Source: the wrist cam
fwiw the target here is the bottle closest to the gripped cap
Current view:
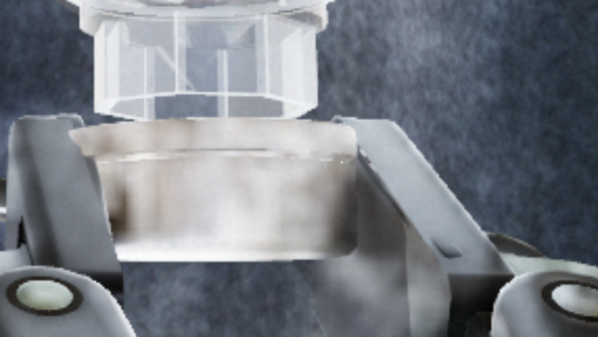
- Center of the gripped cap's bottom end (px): [206, 133]
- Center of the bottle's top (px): [203, 108]
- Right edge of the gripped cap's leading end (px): [355, 131]
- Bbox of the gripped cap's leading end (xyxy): [62, 117, 354, 147]
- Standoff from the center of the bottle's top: 4 mm
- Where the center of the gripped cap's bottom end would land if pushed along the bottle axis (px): [206, 98]
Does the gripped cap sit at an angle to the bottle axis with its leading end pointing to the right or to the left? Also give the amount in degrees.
1 deg left
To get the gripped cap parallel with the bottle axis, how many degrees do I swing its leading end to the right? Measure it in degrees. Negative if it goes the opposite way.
1
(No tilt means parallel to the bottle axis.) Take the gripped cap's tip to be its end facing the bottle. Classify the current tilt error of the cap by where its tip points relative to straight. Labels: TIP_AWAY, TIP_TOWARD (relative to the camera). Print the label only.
TIP_TOWARD
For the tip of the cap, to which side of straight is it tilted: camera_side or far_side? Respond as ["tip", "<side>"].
["tip", "camera_side"]
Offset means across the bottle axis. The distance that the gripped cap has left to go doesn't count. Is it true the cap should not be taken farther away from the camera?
No
